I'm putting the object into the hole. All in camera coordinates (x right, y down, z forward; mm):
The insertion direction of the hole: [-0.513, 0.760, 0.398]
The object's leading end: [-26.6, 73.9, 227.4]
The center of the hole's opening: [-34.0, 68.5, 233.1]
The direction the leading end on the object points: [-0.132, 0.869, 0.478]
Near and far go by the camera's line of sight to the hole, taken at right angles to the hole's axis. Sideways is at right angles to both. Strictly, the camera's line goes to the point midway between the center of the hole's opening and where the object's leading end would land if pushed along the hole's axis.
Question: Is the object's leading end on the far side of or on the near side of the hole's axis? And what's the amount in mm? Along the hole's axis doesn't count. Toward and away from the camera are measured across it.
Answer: near side, 4.6 mm

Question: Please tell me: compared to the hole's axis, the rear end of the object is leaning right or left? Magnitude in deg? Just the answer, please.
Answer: left, 21°

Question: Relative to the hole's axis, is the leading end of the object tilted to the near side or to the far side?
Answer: far side

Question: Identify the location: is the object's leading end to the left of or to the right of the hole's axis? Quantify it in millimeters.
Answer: right, 9.6 mm
